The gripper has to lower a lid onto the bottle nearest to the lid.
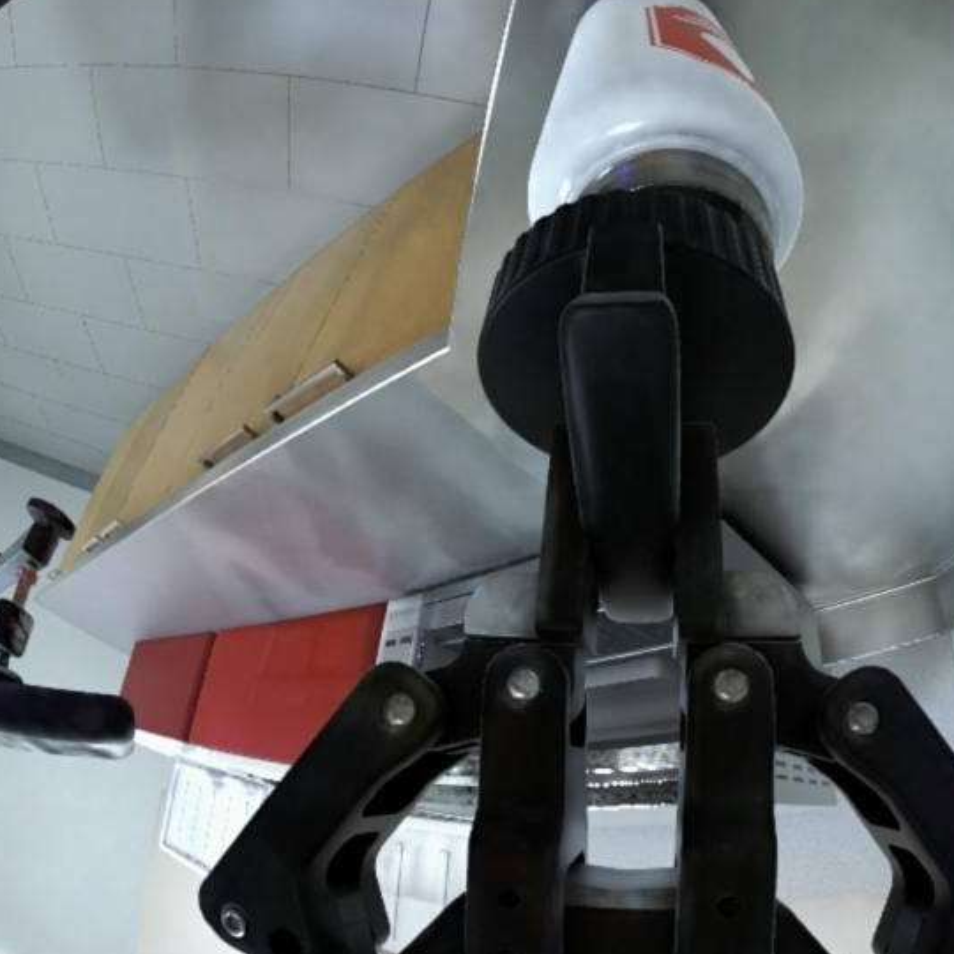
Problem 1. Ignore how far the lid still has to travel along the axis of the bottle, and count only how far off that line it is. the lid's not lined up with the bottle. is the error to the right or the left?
to the left
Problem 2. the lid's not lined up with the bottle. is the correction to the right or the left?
to the right
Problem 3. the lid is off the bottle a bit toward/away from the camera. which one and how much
toward, 6.3 mm
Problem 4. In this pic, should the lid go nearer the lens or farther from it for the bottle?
Farther
